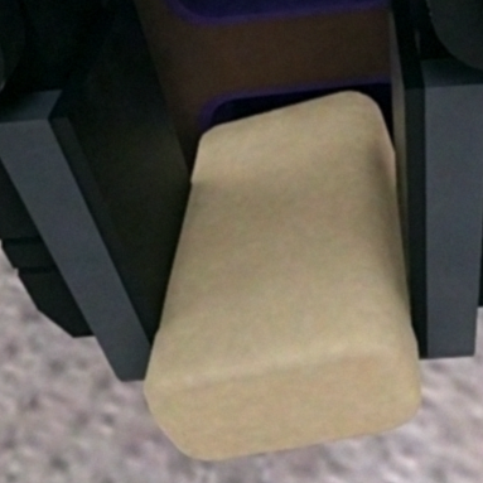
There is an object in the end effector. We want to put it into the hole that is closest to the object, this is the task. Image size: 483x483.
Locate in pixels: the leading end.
[298, 146]
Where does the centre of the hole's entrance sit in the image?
[315, 143]
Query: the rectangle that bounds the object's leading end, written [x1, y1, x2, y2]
[201, 87, 392, 200]
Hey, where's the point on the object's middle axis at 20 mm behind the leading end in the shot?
[292, 248]
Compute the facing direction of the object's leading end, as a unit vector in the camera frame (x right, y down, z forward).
[-0.03, -0.63, 0.78]
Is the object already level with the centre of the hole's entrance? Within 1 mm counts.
yes
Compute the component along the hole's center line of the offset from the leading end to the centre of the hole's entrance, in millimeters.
0.8
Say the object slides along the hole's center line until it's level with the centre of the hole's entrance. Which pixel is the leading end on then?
[298, 143]
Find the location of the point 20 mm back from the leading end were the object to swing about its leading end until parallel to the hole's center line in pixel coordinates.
[296, 250]
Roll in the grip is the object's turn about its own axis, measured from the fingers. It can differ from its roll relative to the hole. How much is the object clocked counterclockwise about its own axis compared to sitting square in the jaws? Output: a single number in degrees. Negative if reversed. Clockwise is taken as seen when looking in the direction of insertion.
11
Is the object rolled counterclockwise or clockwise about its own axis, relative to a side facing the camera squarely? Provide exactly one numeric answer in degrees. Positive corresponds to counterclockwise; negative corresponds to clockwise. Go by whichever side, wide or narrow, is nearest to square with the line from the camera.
22
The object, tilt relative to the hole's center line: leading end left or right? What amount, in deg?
1 degree right
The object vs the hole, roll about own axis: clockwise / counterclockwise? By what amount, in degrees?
11 degrees counterclockwise
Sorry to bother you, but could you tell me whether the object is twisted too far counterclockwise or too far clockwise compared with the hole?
Counterclockwise
